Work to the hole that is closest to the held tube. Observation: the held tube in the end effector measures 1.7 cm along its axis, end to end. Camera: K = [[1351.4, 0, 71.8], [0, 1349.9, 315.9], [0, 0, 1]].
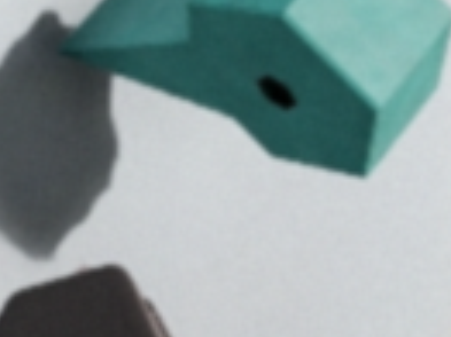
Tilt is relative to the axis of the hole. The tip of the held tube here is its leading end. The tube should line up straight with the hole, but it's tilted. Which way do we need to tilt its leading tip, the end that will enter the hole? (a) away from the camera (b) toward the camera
a

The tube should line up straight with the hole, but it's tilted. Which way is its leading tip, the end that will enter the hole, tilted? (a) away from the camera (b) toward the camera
b

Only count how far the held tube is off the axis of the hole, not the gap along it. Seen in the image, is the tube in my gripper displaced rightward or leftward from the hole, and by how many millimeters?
Leftward, 2 mm

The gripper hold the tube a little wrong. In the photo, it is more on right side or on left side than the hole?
Left side
